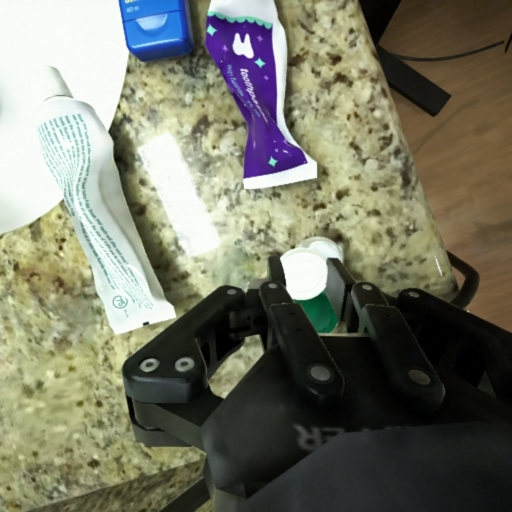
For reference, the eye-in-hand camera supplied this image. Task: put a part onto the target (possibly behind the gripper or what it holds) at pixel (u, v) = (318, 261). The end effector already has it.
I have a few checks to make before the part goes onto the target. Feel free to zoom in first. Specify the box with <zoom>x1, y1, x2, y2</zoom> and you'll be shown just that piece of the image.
<zoom>220, 180, 360, 320</zoom>
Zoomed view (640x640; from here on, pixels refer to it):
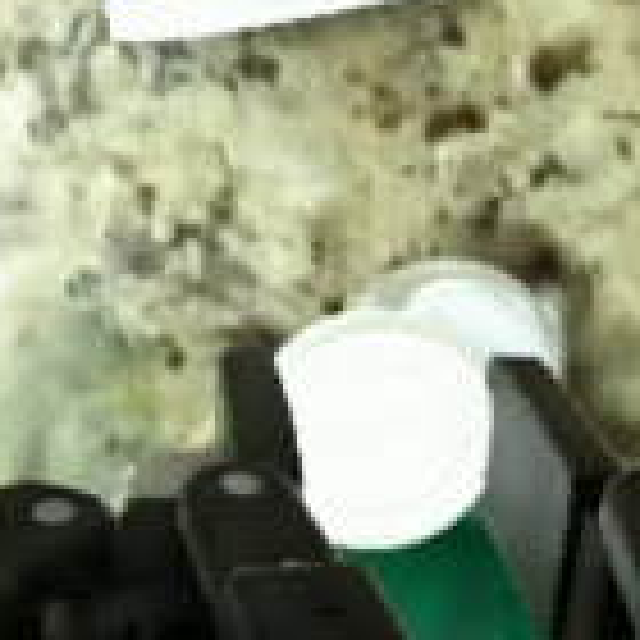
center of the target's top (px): (452, 373)
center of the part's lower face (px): (370, 420)
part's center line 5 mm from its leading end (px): (376, 435)
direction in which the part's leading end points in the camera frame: [0.00, -0.36, 0.93]
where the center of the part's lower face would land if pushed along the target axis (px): (366, 404)
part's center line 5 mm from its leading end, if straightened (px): (372, 428)
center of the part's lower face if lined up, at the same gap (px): (461, 388)

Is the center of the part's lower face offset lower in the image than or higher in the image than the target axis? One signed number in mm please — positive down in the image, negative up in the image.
4.7

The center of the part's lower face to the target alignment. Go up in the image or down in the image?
up

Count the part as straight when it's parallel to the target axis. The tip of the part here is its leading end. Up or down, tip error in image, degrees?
Up 11°
